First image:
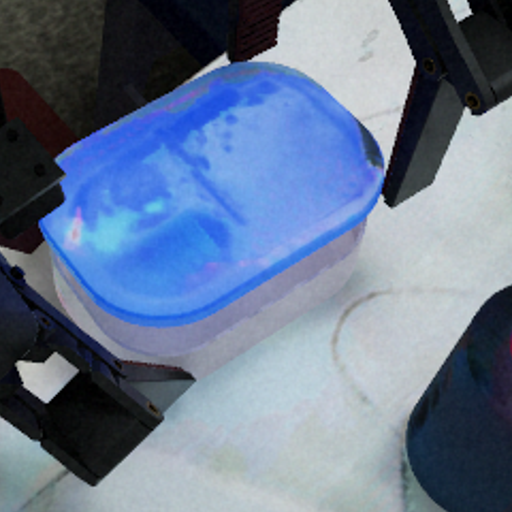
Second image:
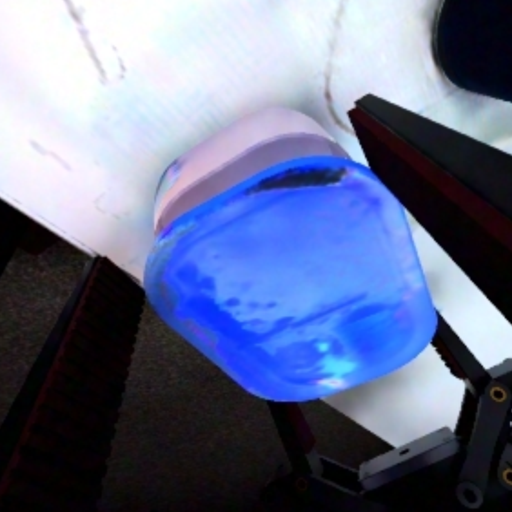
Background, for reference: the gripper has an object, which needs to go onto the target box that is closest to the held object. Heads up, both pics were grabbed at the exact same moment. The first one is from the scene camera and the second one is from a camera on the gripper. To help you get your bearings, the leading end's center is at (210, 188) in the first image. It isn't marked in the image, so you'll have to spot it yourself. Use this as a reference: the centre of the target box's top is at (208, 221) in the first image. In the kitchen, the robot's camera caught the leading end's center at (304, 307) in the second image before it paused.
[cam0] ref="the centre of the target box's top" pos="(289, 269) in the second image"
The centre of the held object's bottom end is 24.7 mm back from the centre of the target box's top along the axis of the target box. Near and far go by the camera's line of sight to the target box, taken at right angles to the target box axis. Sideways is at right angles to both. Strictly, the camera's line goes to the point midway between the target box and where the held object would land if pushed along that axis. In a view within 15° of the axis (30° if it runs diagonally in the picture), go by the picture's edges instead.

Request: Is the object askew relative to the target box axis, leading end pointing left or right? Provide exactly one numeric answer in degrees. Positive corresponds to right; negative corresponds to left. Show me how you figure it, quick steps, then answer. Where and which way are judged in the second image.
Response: Leading end at (304, 307)
10 mm back along its center line: (310, 326)
If it were straight, that would be at (312, 326)
The difference has a component of 2.3 px left
At about 2.48 px/mm, that's 2.3 / 2.48 = 0.9 mm
Its back end leans asin(0.9 / 10) = 5° that way, so its leading end points right
=> 5
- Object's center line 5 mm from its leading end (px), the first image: (210, 180)
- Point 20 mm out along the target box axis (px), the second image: (302, 299)
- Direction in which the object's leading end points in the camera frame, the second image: [-0.10, -0.61, 0.79]
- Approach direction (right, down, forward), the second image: [-0.19, -0.58, 0.79]
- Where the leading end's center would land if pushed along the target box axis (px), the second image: (287, 270)
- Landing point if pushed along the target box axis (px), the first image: (208, 220)
